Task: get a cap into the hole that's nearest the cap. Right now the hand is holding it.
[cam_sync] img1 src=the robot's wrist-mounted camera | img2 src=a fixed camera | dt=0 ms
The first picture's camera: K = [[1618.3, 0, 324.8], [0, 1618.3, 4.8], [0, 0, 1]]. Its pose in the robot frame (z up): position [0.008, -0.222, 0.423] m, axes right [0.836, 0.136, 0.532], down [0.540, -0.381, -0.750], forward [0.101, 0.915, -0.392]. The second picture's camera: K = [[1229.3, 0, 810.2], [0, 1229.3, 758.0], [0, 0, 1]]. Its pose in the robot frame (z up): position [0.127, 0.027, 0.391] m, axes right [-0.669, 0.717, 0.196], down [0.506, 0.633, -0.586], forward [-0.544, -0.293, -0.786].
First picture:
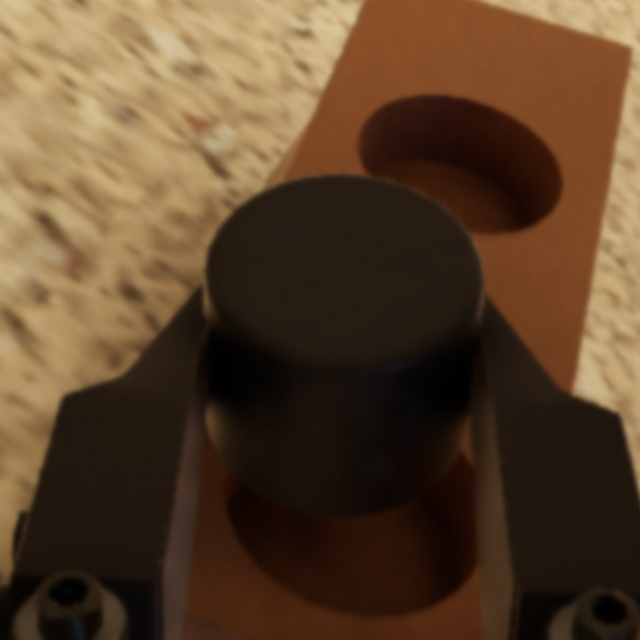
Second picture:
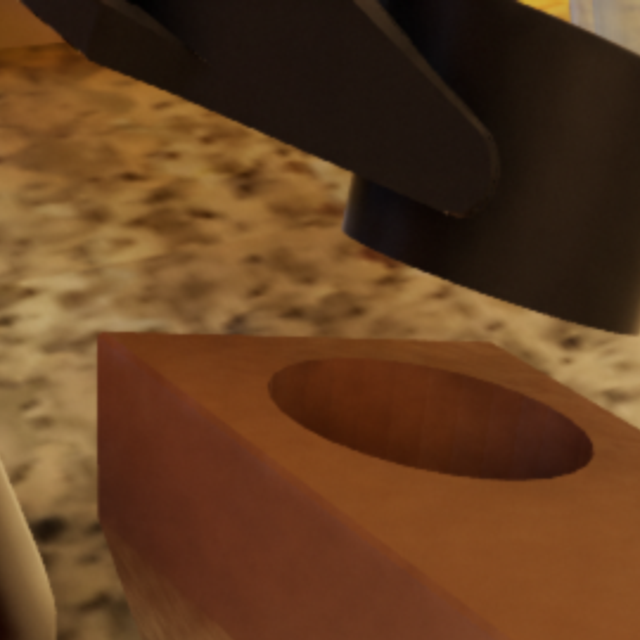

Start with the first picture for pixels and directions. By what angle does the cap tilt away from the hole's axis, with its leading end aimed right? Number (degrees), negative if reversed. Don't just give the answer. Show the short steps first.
Leading end at (337, 408)
20 mm back along its center line: (343, 286)
If it were straight, that would be at (370, 288)
The difference has a component of 26.6 px left
At about 9.01 px/mm, that's 26.6 / 9.01 = 3.0 mm
Its tail end leans asin(3.0 / 20) = 9° that way, so its leading end points right
So: 9
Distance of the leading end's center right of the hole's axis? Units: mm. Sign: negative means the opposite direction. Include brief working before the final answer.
Leading end at (337, 408), hole at (357, 497)
Gap along the axis ≈ 14.1 mm
Pushed straight in, it lands at (315, 485)
Its miss has a component of 43.4 px left
Scale that way ≈ 8.16 px/mm
Offset = 43.4 / 8.16 = 5.3 mm
So: -5.3
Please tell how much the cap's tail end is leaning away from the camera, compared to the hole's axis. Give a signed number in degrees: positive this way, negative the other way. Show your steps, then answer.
If it were straight, the cap would be seen about 43° from end-on
It's seen about 41° from end-on
Its tail end leans 43 - 41 = 2° toward the camera, so its leading end points away from the camera
So: -2
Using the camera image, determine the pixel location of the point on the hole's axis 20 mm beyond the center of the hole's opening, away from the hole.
(390, 387)
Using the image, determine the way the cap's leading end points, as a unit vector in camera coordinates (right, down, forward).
[-0.03, 0.82, 0.57]
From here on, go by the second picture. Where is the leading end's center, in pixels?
(497, 282)
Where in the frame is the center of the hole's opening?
(438, 415)
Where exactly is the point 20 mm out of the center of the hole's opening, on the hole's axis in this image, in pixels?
(465, 219)
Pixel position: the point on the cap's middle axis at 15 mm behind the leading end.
(535, 130)
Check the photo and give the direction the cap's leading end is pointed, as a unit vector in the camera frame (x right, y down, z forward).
[-0.34, 0.87, 0.35]
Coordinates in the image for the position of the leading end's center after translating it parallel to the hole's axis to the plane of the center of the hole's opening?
(477, 413)
